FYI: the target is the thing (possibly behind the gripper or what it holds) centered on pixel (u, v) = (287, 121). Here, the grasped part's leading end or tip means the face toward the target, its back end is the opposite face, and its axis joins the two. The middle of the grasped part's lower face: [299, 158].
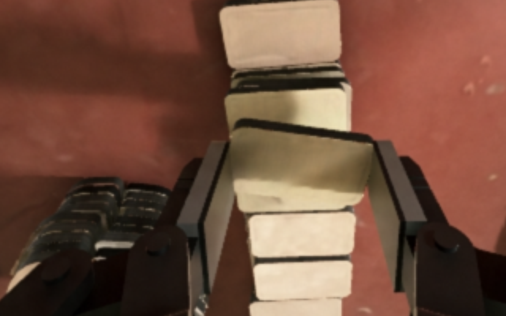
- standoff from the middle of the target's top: 21.7 mm
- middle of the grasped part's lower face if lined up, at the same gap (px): [285, 161]
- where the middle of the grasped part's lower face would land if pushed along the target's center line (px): [298, 117]

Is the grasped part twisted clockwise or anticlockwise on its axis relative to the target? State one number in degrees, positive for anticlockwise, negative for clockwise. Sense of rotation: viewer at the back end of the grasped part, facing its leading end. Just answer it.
-13

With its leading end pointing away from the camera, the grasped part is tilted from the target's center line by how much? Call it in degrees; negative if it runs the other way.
0

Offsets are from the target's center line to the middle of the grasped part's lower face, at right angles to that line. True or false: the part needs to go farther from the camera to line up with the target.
True

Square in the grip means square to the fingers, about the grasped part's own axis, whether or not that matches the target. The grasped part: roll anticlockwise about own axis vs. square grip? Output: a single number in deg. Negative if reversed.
-10

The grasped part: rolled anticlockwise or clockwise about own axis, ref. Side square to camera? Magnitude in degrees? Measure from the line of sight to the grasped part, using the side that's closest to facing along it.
10° clockwise
